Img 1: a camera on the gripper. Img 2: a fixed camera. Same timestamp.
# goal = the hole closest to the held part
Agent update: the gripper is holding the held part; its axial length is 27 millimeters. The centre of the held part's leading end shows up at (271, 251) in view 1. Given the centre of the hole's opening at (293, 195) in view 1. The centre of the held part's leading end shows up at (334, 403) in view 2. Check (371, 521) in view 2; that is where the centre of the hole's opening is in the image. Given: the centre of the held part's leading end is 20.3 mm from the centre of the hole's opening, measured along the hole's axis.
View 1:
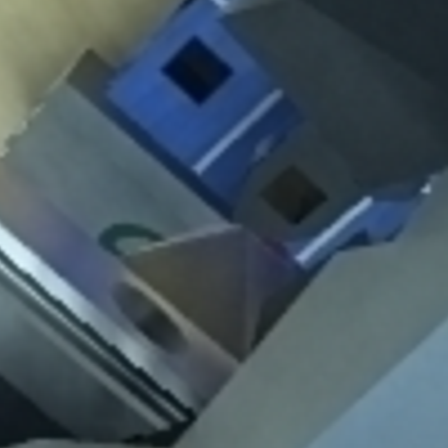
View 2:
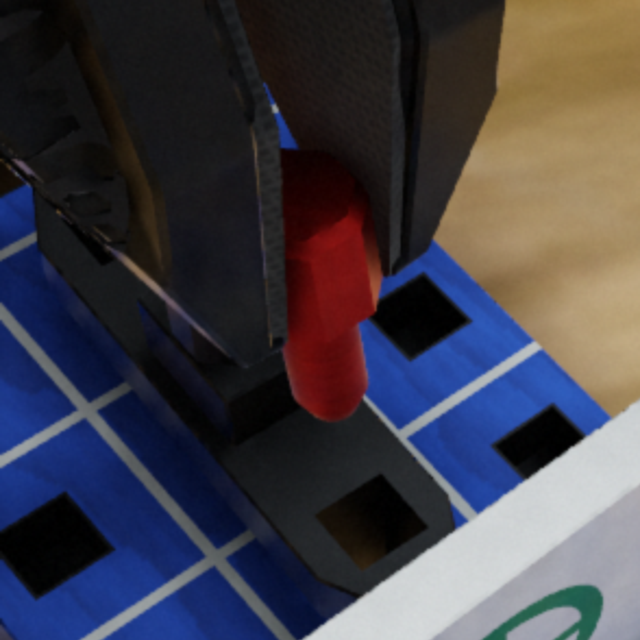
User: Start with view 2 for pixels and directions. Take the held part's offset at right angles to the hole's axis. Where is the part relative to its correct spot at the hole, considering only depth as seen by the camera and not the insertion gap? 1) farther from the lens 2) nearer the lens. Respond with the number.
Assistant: 1
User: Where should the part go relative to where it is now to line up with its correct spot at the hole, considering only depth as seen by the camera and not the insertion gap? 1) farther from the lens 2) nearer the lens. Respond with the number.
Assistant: 2
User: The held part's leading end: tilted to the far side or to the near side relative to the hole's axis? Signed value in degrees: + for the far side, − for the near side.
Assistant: -4
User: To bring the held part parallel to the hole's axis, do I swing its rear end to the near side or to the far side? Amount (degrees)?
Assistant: near side, 4 degrees
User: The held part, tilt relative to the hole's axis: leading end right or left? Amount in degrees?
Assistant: right, 4 degrees
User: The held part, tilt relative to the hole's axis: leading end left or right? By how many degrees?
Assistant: right, 4 degrees
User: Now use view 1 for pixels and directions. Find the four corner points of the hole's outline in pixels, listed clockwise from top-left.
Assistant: (256, 193), (292, 162), (329, 197), (293, 227)
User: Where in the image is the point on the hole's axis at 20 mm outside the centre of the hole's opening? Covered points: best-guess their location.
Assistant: (271, 266)
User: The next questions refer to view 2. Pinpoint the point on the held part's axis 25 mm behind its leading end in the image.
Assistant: (294, 211)
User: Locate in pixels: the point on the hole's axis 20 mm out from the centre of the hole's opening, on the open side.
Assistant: (363, 409)
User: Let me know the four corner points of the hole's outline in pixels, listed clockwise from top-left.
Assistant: (313, 515), (381, 472), (429, 527), (361, 572)
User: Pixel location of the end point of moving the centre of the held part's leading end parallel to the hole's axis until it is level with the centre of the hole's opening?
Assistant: (345, 518)
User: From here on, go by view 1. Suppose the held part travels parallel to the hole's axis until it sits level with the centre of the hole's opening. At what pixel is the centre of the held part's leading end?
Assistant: (293, 180)
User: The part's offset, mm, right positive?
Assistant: -0.7 mm
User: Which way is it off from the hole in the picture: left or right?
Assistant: Left
